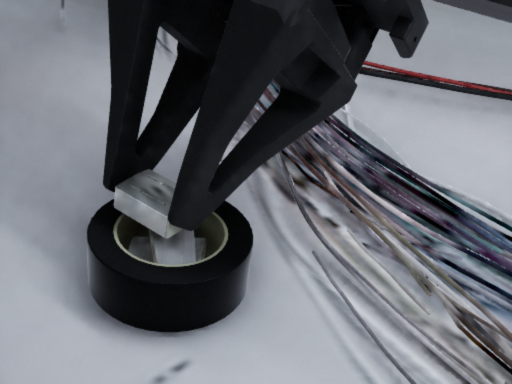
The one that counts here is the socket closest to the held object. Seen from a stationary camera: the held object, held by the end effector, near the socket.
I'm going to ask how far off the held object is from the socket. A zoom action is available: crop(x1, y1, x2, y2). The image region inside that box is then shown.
crop(40, 90, 270, 320)
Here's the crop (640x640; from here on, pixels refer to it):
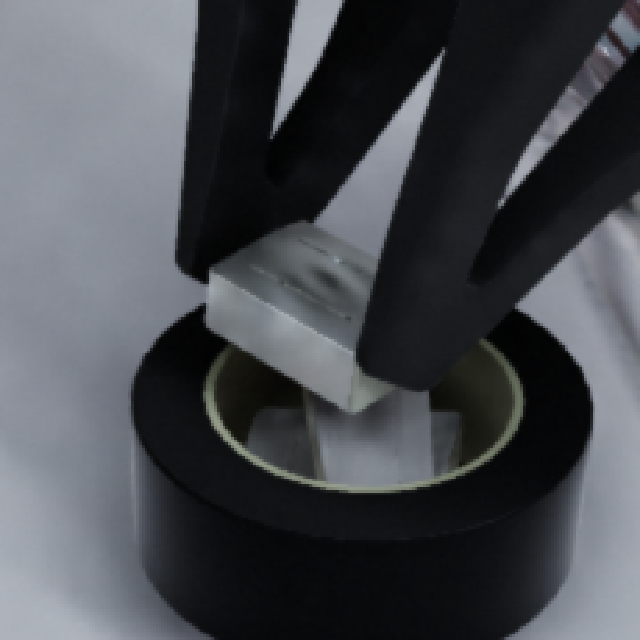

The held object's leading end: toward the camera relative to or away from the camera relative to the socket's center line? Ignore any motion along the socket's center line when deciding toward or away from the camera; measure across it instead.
Away

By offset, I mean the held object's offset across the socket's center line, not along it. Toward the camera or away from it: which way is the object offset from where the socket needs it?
Away

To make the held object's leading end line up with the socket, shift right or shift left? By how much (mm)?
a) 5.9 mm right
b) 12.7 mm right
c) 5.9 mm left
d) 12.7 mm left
a

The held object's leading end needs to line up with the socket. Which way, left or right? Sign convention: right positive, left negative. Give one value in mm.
5.9

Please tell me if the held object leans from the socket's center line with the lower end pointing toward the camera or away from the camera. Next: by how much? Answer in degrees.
5° toward

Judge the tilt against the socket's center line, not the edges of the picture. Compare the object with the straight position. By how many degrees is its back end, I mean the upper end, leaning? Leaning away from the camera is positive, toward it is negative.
+5°

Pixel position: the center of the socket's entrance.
[366, 390]

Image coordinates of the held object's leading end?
[320, 340]

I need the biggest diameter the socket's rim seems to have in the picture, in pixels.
300

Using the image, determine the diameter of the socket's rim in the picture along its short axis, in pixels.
177

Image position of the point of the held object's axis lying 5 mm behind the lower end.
[324, 306]

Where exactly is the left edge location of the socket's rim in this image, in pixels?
[213, 385]

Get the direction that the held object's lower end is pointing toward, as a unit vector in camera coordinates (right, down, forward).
[-0.18, 0.87, 0.46]

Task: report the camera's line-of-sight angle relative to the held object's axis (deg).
60

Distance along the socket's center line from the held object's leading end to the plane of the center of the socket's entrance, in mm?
3.9 mm

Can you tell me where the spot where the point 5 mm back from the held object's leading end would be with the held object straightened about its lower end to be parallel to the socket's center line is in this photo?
[321, 307]

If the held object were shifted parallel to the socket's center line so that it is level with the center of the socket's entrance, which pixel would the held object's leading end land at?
[319, 366]
